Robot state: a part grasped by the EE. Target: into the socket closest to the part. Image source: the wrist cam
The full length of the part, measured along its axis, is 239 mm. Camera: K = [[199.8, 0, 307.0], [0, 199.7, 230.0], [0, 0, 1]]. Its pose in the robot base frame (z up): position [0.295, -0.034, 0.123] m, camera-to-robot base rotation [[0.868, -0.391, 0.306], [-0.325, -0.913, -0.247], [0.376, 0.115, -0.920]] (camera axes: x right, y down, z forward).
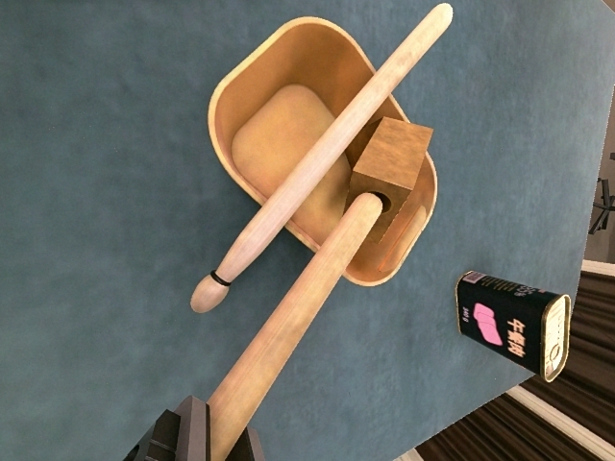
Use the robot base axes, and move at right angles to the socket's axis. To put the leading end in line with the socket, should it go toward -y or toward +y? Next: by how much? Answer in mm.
-y, 4 mm

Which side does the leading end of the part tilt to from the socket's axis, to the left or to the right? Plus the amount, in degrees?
Right, 7 degrees

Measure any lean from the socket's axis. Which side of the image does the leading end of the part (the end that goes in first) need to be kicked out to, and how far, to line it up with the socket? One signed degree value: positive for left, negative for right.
7°
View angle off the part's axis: 48 degrees
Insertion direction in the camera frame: [0.47, -0.76, 0.45]

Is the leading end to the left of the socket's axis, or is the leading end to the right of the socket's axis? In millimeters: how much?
Left, 3 mm
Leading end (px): (371, 201)

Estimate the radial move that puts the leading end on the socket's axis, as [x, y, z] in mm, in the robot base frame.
[1.6, -3.9, -1.0]

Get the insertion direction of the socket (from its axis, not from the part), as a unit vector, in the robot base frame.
[0.84, 0.43, -0.33]

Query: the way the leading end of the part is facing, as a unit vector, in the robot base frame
[0.90, 0.35, -0.25]
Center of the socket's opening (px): (375, 202)
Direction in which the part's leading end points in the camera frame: [0.57, -0.70, 0.42]
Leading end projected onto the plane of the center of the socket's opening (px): (373, 197)
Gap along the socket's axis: 3 mm

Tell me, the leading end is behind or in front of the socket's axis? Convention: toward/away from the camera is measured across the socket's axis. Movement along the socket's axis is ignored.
In front

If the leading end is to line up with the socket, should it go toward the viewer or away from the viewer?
Away
